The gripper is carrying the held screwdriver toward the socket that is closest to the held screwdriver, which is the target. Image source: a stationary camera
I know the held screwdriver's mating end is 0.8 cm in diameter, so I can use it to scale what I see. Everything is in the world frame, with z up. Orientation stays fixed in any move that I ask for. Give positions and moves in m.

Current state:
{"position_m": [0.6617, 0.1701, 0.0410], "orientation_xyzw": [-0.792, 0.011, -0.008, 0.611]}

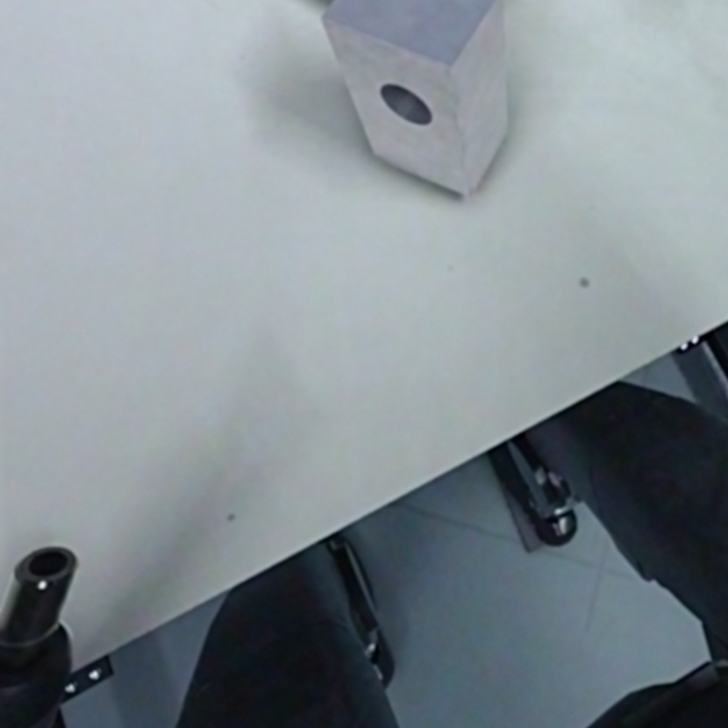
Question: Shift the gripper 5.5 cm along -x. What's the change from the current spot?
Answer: [-0.0550, 0.0000, 0.0000]
